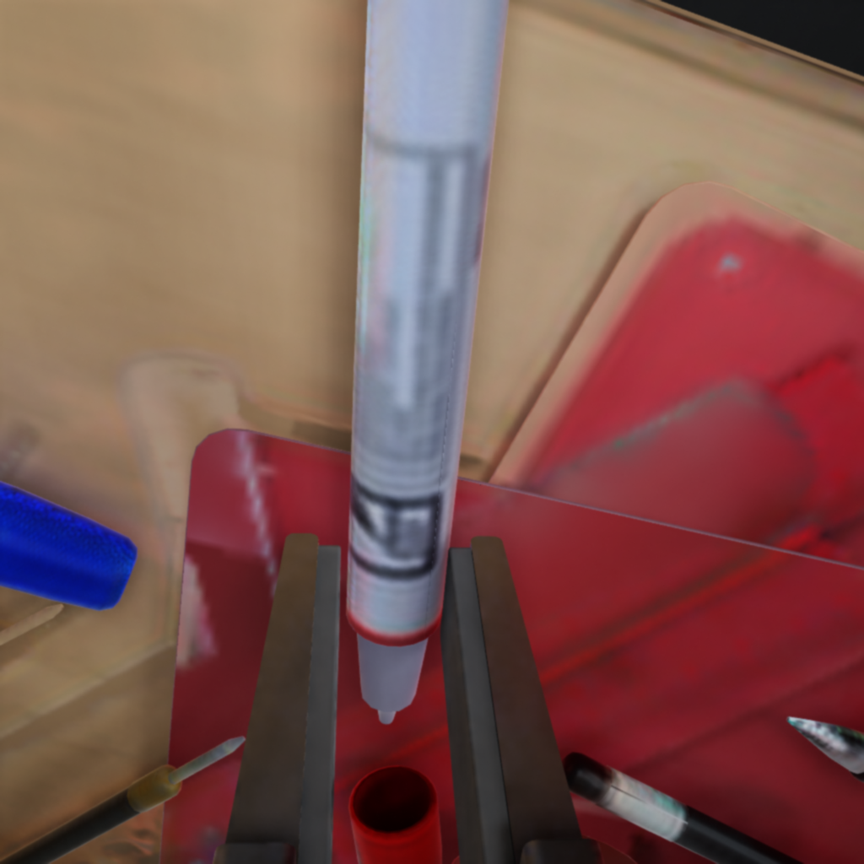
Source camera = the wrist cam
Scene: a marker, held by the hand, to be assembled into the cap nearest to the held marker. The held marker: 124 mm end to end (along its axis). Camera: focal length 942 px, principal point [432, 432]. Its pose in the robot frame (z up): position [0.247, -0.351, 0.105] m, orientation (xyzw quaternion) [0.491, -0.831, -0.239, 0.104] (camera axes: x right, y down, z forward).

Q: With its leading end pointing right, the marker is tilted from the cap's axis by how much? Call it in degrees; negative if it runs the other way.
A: -8
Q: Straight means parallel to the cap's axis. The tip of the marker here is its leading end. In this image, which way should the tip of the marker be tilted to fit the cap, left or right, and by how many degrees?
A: Right, 8 degrees
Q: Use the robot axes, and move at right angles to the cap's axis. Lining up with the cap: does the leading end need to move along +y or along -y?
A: +y
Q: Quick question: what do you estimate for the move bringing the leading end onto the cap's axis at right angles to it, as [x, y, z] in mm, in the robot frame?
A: [0.4, 0.9, -2.9]
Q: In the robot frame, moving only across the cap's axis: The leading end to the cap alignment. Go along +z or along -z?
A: -z
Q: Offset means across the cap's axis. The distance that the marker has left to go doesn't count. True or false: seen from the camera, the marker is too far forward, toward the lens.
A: True
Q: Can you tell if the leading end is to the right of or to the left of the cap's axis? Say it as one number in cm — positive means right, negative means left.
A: 0.04
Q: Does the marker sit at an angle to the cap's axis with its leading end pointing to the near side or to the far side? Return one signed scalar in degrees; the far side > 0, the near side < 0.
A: 6
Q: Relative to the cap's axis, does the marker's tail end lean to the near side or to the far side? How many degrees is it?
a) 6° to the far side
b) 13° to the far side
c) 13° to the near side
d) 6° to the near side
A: d
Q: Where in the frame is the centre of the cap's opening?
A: [392, 798]
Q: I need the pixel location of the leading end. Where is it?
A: [386, 718]
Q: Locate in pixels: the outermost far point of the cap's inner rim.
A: [389, 769]
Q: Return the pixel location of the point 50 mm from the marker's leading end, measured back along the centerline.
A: [407, 475]
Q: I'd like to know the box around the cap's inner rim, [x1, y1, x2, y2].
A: [355, 769, 430, 831]
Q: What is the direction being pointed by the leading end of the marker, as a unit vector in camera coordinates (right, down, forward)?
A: [-0.09, 0.83, 0.55]
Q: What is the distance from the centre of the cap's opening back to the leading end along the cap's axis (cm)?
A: 2.29 cm
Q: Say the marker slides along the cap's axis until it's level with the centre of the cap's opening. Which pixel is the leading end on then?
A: [396, 812]
